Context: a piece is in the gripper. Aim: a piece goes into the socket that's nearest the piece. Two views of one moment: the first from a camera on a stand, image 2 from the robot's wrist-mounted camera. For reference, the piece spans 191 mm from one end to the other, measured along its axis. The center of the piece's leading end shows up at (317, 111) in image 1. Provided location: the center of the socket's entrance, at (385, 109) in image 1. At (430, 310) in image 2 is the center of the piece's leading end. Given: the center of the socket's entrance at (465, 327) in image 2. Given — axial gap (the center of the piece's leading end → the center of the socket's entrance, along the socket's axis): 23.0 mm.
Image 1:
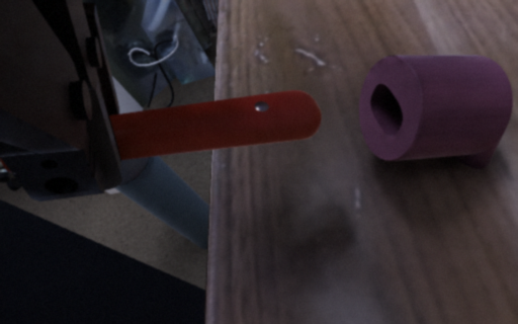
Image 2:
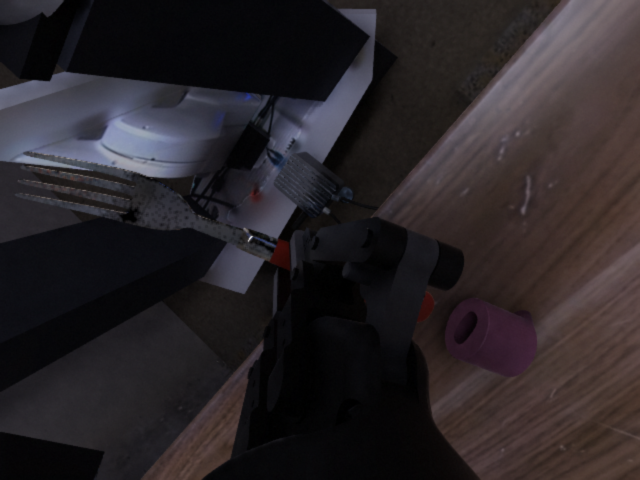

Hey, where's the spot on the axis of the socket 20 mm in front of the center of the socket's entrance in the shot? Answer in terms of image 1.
(328, 112)

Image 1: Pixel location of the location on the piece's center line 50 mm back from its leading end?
(153, 131)

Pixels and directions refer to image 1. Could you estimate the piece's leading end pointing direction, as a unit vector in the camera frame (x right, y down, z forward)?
[0.97, -0.14, 0.22]

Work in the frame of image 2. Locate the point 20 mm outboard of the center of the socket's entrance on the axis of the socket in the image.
(434, 315)

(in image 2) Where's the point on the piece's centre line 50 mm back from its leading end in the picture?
(343, 277)

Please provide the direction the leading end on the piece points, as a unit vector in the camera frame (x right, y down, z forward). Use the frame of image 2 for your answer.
[0.91, 0.36, 0.21]

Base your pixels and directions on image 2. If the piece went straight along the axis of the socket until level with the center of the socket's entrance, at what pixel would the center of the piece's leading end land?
(466, 324)

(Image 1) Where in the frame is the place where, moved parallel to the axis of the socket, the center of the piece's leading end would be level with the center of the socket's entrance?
(382, 109)

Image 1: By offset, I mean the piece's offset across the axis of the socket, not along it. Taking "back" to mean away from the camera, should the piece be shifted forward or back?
forward

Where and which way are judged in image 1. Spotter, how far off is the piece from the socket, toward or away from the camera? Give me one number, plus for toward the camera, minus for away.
-2 mm

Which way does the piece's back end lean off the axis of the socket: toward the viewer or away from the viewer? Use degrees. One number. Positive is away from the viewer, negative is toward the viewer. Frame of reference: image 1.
0

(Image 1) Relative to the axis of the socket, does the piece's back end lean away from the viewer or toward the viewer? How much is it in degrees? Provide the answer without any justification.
0°

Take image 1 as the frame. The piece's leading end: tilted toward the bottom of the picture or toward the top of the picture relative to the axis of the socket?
up

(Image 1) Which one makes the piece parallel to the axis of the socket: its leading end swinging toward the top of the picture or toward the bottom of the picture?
down
